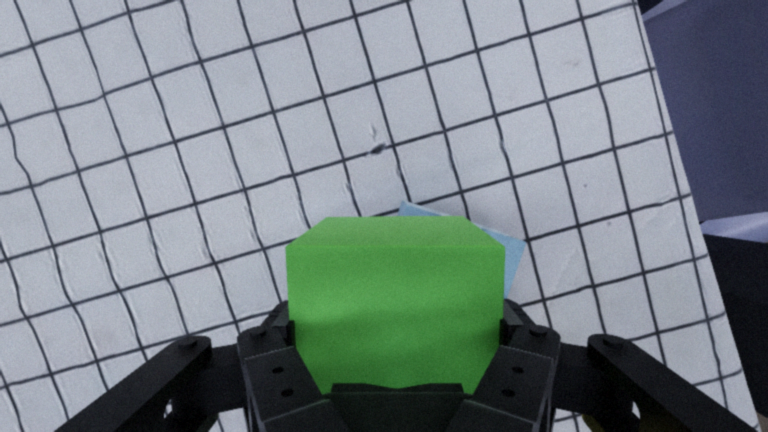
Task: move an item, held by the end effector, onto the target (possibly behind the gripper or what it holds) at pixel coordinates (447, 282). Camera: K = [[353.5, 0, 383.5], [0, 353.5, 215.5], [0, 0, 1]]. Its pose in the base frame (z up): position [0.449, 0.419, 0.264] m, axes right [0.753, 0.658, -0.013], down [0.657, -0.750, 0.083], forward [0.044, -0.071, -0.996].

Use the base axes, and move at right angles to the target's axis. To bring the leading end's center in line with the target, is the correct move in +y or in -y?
+y

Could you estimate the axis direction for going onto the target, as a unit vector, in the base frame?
[0.00, 0.00, -1.00]

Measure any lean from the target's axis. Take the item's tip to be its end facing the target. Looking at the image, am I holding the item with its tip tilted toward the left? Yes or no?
No

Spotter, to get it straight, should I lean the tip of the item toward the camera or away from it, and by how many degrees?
Away from the camera, 3°

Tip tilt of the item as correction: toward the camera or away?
As correction, the tip should be tilted 3° away from the camera.

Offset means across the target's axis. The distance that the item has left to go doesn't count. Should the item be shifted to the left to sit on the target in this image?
No

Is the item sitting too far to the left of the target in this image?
Yes

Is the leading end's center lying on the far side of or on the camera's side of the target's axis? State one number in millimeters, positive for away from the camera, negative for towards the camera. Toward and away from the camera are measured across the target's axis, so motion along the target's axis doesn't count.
-12.7

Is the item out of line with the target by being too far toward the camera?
Yes

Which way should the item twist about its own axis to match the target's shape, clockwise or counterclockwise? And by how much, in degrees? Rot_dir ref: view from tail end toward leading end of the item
clockwise, 18°

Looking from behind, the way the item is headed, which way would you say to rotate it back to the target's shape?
Clockwise.
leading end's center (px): [395, 281]
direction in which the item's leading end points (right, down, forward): [0.03, -0.13, 0.99]
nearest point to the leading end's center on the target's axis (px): [449, 287]
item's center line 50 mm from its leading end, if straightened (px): [397, 314]
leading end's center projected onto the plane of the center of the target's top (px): [394, 276]
